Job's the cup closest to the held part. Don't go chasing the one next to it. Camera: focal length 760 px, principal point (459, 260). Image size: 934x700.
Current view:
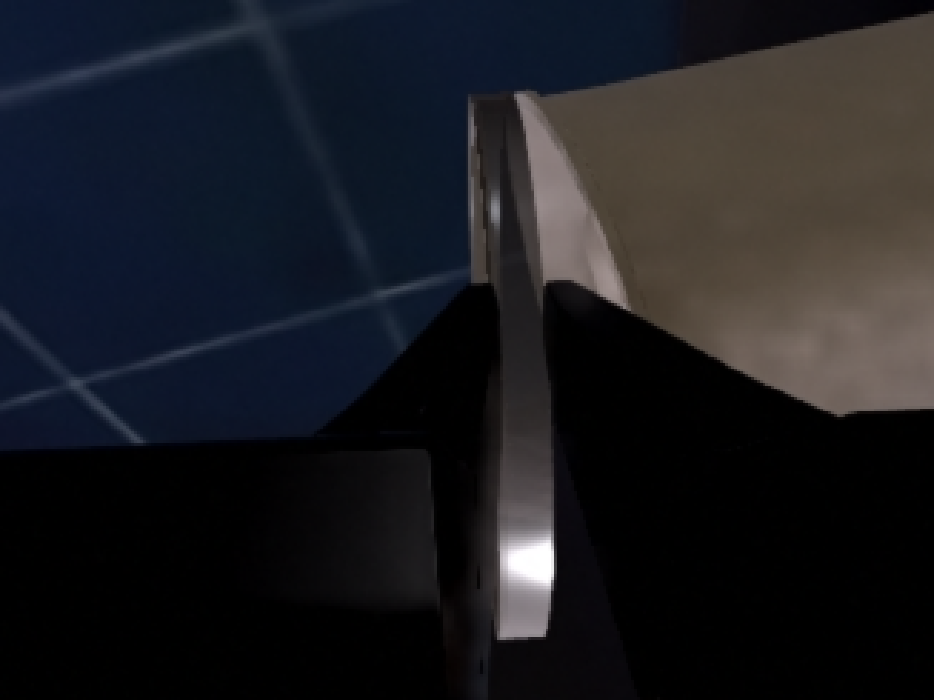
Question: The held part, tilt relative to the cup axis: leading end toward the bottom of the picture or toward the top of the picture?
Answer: down
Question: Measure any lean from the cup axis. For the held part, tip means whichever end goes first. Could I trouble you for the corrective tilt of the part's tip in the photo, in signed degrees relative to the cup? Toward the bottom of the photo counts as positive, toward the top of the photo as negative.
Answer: -14°
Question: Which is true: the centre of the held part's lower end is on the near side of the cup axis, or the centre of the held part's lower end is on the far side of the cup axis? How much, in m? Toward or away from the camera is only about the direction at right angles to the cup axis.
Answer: Can't tell exactly from this view: probably between 0.010 m to the near side and 0.007 m to the far side. A closer look or another angle would help.
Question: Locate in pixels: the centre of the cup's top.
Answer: (579, 338)
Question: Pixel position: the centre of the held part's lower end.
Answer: (518, 353)
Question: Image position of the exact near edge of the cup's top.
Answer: (635, 322)
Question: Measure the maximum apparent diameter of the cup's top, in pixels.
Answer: 532
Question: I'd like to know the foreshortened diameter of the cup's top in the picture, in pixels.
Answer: 87
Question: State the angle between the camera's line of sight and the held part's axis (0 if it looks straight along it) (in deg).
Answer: 86
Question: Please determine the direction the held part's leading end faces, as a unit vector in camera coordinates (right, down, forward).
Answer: [1.00, -0.05, 0.01]
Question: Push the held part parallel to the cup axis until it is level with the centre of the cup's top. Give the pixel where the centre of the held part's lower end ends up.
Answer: (578, 335)
